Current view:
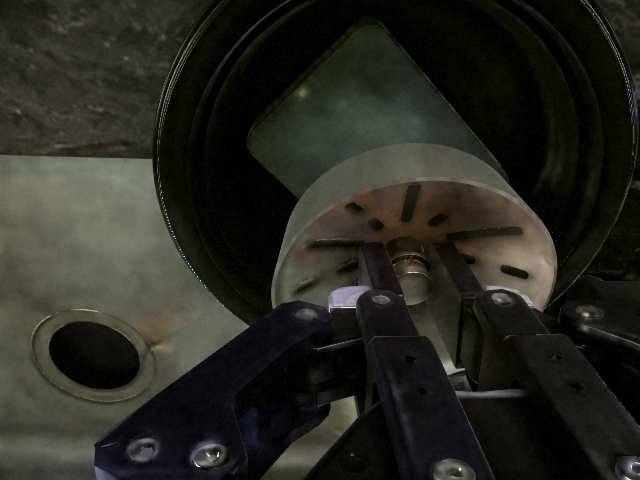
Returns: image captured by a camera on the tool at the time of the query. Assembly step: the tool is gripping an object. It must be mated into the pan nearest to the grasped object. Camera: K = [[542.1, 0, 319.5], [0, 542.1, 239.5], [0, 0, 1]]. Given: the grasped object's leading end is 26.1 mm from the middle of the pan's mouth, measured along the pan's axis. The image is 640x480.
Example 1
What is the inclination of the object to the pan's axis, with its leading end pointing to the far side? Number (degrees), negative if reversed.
-9

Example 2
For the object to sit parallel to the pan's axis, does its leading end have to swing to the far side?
yes

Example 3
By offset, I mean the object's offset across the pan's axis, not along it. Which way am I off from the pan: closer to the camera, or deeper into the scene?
Deeper into the scene.

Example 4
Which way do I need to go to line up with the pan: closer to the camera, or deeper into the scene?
Closer to the camera.
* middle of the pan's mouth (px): (390, 195)
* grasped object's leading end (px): (401, 246)
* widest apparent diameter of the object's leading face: 239 px
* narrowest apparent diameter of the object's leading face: 180 px
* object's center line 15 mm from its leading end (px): (408, 277)
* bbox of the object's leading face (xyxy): [284, 143, 519, 326]
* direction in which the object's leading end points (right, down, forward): [-0.03, -0.63, 0.78]
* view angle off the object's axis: 41 degrees
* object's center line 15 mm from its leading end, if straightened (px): (406, 271)
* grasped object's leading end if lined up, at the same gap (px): (397, 230)
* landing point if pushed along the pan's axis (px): (394, 210)
